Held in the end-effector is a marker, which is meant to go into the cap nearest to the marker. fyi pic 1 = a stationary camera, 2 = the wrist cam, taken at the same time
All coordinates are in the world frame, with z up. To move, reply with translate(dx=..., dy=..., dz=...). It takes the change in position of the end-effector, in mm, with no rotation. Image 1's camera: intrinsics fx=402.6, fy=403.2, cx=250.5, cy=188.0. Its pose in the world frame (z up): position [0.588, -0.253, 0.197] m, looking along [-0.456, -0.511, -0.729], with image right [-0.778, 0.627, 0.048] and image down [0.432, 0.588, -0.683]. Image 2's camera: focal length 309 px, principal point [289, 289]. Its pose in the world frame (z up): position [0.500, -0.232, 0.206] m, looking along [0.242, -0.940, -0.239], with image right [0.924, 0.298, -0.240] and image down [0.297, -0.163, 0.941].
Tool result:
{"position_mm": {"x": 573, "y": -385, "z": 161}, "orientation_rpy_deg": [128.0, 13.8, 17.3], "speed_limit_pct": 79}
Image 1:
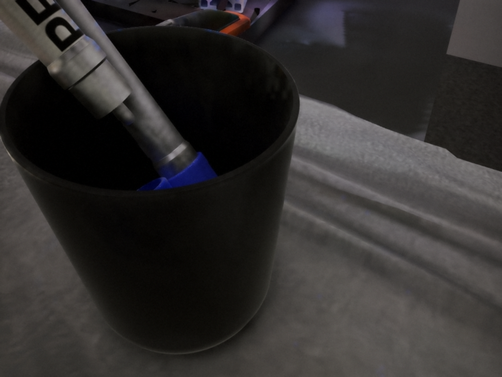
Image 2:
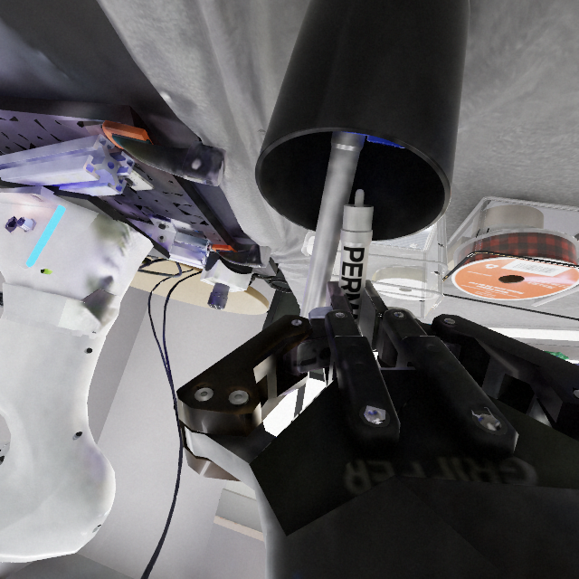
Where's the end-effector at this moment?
{"x": 573, "y": -385, "z": 161}
